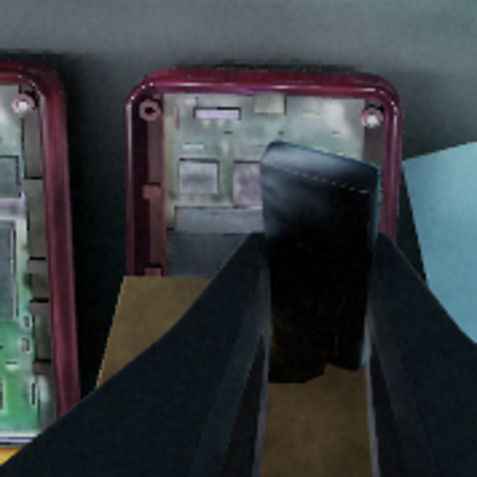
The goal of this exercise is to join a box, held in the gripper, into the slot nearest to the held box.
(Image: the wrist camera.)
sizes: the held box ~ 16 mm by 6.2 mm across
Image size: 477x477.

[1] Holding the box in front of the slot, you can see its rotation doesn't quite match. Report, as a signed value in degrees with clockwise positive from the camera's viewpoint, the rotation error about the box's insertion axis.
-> +18 degrees
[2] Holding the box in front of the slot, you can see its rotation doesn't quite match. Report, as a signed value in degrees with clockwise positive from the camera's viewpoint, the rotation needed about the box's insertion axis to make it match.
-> -18 degrees
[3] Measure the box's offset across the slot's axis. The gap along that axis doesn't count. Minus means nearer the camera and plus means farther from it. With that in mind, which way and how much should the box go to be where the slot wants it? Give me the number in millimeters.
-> +0.8 mm
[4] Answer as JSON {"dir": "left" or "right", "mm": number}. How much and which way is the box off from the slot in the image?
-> {"dir": "right", "mm": 8.0}
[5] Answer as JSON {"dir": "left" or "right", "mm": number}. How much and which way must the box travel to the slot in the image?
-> {"dir": "left", "mm": 8.0}
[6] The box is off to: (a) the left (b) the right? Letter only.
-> b
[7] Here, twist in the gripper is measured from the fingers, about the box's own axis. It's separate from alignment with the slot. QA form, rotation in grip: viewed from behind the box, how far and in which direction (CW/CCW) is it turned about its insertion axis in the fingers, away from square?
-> 19° CW
